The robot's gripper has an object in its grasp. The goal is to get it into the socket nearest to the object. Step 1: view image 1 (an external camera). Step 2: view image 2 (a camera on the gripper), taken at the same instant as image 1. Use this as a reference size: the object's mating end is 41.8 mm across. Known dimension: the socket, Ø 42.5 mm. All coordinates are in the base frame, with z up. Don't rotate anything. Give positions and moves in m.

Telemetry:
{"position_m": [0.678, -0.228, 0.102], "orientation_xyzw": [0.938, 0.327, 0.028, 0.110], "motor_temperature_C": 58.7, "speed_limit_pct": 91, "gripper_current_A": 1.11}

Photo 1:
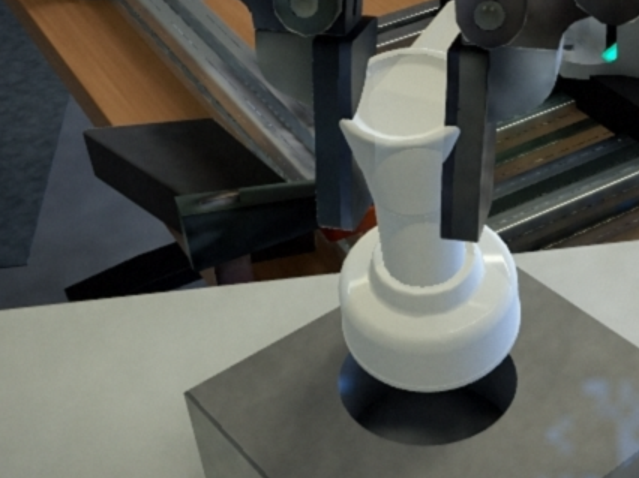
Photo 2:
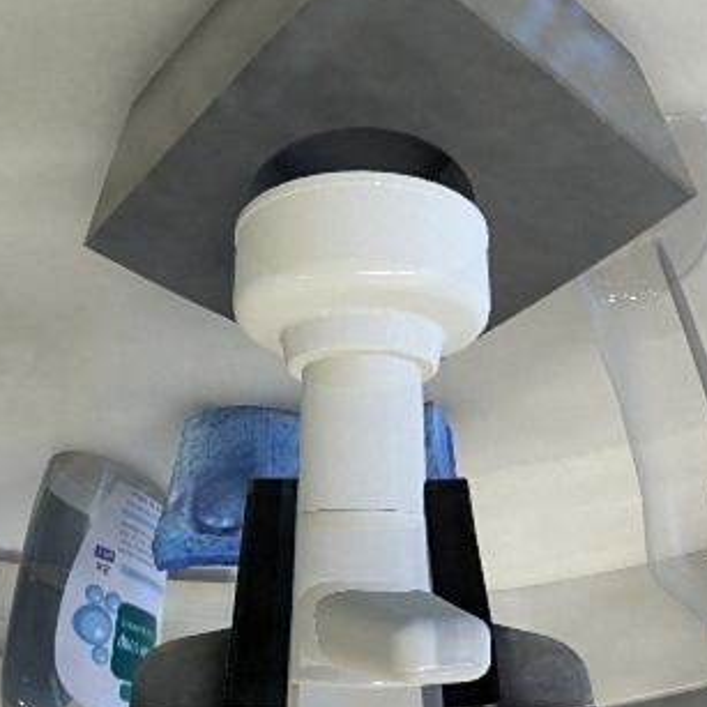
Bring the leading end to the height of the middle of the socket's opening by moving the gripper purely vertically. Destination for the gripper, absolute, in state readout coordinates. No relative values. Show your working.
Now at [0.678, -0.228, 0.102]
Move by [0.000, 0.000, -0.013]
x: 0.678 + 0.000 = 0.678
y: -0.228 + 0.000 = -0.228
z: 0.102 - 0.013 = 0.089
Answer: [0.678, -0.228, 0.089]
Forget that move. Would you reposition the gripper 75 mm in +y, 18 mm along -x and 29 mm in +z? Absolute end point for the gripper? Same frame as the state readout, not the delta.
[0.660, -0.153, 0.131]
